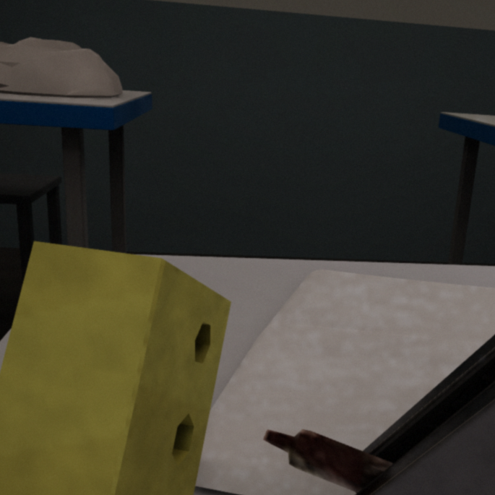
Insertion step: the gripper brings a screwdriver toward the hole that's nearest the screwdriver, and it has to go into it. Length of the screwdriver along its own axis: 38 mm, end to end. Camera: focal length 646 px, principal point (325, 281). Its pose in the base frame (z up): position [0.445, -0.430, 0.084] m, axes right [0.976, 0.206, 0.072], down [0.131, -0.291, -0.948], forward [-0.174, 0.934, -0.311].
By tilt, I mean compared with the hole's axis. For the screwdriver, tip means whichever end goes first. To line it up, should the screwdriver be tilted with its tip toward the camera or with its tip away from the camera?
Tilt it 10.0° with its tip away from the camera.
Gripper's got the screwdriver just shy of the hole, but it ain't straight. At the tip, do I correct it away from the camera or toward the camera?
Away
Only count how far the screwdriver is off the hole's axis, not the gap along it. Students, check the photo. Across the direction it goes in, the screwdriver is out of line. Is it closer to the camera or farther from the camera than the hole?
Farther
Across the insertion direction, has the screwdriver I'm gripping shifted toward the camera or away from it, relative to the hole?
It has shifted away from the camera.
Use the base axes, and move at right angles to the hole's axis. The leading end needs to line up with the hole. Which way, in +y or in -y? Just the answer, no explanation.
-y
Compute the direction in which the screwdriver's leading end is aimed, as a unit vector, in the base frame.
[-0.97, -0.04, 0.25]
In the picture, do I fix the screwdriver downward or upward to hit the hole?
Fix it downward in the picture.
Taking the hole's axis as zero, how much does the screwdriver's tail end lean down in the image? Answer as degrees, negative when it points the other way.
10.8
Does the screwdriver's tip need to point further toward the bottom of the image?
Yes
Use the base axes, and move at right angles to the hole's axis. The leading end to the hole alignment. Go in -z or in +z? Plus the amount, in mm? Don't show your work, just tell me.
-z, 2.0 mm
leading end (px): (265, 434)
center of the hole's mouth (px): (183, 439)
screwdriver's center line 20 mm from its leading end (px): (352, 468)
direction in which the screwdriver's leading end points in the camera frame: [-0.93, -0.35, 0.05]
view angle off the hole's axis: 70.2 degrees
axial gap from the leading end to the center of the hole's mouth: 16.8 mm
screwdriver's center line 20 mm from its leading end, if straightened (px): (356, 450)
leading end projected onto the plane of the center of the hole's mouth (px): (191, 421)
